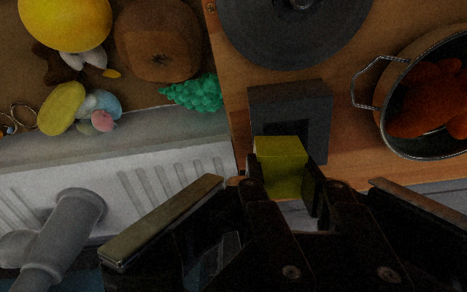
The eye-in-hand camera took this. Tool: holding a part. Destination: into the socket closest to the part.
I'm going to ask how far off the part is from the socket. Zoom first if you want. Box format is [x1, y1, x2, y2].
[210, 100, 330, 220]
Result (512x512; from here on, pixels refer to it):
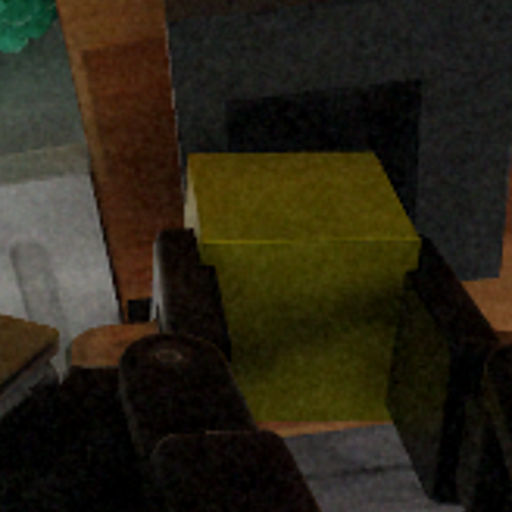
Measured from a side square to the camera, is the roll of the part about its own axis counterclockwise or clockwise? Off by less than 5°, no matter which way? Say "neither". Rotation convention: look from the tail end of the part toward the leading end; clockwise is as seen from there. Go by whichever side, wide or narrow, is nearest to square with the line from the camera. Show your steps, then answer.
Across its leading end, its midline runs from (184, 237) to (365, 235)
Square to the camera, that would run from (188, 260) to (363, 211)
So it's rolled about 18° clockwise
Answer: Clockwise
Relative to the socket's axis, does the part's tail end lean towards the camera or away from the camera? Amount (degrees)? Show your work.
If it were straight, the part would be seen about 39° from end-on
It's seen about 30° from end-on
Its tail end leans 39 - 30 = 9° towards the camera, so its leading end points away from the camera
Answer: Towards, 9°
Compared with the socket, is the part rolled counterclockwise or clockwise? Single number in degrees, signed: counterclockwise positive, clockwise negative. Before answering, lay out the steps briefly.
Across its leading end, its midline runs from (184, 237) to (365, 235)
Matched to the socket, that would run from (184, 246) to (365, 226)
So it's rolled about 7° clockwise
Answer: -7
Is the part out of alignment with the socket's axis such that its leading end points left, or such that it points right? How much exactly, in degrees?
Left, 2°
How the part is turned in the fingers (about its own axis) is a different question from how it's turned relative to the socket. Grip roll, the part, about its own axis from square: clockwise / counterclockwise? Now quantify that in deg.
Counterclockwise, 2°
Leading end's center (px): (275, 236)
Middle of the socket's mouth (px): (323, 171)
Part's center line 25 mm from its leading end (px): (300, 322)
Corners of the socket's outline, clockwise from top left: (224, 101), (421, 78), (415, 236), (236, 255)
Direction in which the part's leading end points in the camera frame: [0.00, -0.45, 0.89]
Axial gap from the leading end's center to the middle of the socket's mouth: 14.3 mm
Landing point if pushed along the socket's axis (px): (263, 185)
